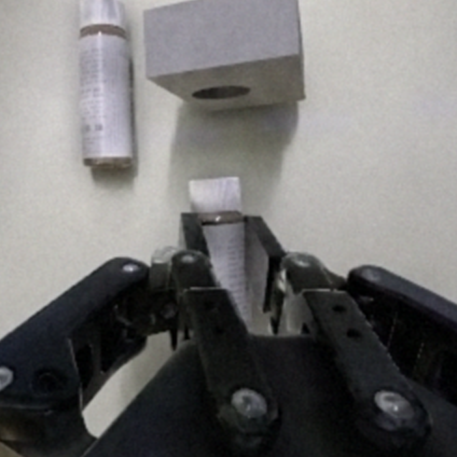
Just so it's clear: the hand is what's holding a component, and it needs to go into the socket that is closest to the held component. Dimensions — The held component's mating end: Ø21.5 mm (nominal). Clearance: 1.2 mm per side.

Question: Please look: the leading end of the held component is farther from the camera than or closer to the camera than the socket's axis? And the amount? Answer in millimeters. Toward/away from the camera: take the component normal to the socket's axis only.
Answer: Unclear from this view: probably between 3.0 mm farther and 18.0 mm farther. I'd look again from closer, or from another side.
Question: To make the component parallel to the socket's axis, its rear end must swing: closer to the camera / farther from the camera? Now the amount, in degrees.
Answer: Farther, 1.3 degrees
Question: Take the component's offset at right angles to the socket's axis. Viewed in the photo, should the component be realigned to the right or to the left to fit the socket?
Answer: Right
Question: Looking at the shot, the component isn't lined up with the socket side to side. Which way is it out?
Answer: Left
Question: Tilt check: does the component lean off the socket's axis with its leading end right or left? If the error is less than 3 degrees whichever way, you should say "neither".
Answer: neither
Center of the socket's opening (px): (221, 93)
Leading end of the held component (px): (213, 179)
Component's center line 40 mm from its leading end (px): (220, 273)
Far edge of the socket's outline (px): (221, 99)
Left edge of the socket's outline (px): (191, 95)
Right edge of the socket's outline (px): (251, 90)
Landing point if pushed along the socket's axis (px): (209, 97)
